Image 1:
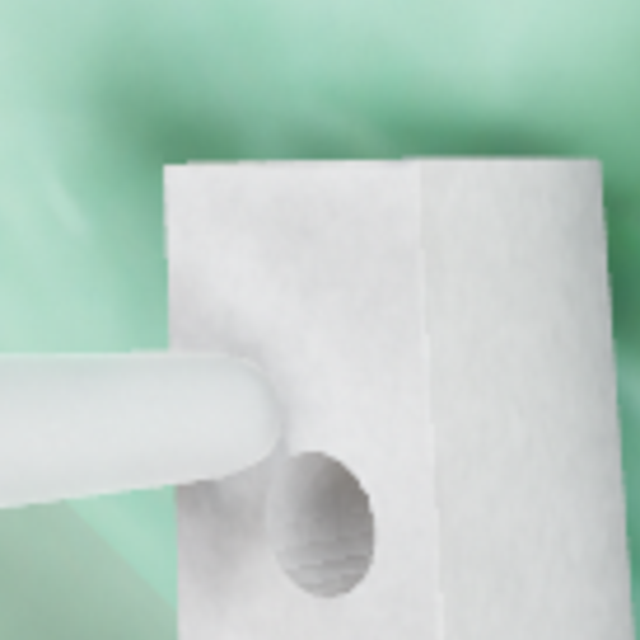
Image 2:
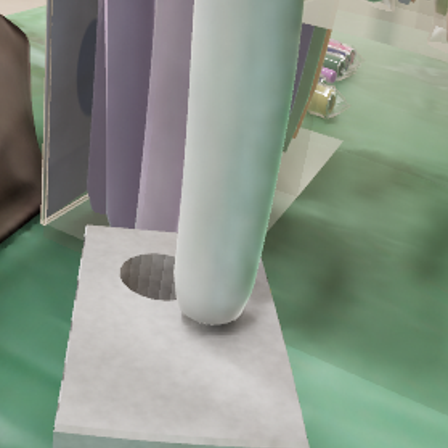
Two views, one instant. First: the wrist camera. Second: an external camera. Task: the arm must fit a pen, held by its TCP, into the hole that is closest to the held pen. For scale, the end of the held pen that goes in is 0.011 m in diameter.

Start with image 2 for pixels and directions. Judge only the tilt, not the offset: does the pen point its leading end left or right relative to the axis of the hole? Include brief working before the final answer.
Leading end at (208, 310)
30 mm back along its center line: (239, 99)
If it were straight, that would be at (248, 97)
The difference has a component of 8.3 px left
At about 8.74 px/mm, that's 8.3 / 8.74 = 0.9 mm
Its rear end leans asin(0.9 / 30) = 2° that way, so its leading end points right
Answer: right
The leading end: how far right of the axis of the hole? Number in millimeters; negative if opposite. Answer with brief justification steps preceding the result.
Leading end at (208, 310), hole at (160, 275)
Gap along the axis ≈ 1.4 mm
Pushed straight in, it lands at (206, 318)
Its miss has a component of 53.2 px right
Scale that way ≈ 6.92 px/mm
Offset = 53.2 / 6.92 = 7.7 mm
Answer: +7.7
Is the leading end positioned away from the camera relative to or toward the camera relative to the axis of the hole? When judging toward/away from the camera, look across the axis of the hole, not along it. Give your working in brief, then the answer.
Image 2: leading end at (208, 310), hole at (160, 275)
Image 1: leading end at (249, 410), hole at (319, 523)
Let g be the gap along the axis, d the offset away from image 2's camera, and s the offset to the right in image 2
s ≈ 7.7 mm
In image 2 it looks -3.6 mm out along the axis: 0.83 g + 0.56 d - 0.03 s = -3.6
In image 1 it looks -10.5 mm across the axis (down is positive): 0.93 d - 0.38 s = -10.5
Solving: g = 1.4 mm, d = -8.1 mm
Answer: toward
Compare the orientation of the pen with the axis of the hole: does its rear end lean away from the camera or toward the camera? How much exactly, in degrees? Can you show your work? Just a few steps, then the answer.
If it were straight, the pen would be seen about 54° from end-on
It's seen about 52° from end-on
Its rear end leans 54 - 52 = 2° toward the camera, so its leading end points away from the camera
Answer: 2° toward
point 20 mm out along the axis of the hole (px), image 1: (171, 550)
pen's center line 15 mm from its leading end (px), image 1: (145, 418)
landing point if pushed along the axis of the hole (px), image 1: (259, 409)
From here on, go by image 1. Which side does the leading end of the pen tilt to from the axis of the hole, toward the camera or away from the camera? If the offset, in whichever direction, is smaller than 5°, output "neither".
neither
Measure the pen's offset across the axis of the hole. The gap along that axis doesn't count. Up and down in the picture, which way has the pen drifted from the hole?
Up
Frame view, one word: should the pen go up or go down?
down
